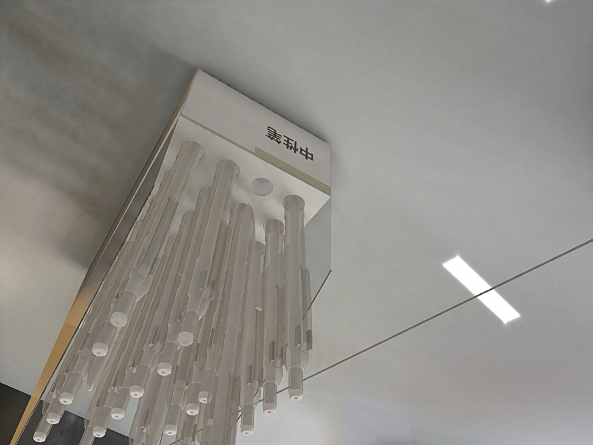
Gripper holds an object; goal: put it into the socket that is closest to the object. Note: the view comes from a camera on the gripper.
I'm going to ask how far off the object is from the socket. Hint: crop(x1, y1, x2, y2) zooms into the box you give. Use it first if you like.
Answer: crop(180, 160, 290, 270)
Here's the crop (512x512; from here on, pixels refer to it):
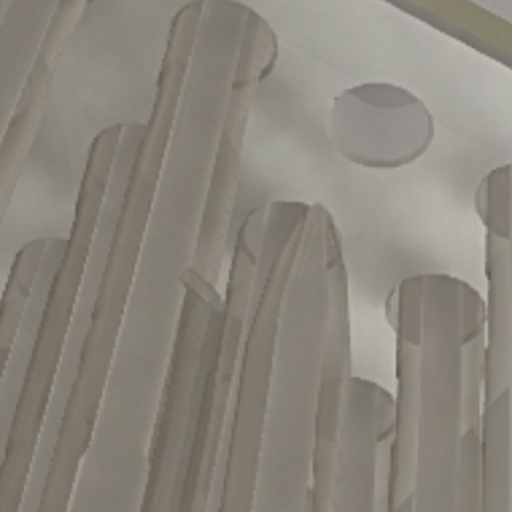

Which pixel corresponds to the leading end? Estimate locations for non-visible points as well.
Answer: (318,203)

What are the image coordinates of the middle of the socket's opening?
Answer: (378,125)

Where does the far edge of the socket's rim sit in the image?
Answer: (372,164)

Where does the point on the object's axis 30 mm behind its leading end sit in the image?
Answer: (287,439)

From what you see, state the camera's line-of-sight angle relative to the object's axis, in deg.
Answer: 40 degrees

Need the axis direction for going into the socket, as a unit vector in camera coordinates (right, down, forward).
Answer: [0.04, -0.67, 0.74]

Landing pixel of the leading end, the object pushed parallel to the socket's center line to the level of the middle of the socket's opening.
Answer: (336,91)

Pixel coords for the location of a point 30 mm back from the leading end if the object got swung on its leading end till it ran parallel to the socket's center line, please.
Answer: (278,440)

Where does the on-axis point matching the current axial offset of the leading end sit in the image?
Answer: (362,237)

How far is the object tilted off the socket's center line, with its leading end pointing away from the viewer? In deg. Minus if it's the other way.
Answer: 0

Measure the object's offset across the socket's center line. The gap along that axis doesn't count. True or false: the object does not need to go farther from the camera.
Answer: False

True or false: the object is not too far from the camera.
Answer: True

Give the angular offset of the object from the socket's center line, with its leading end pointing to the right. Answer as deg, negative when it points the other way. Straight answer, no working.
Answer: -1
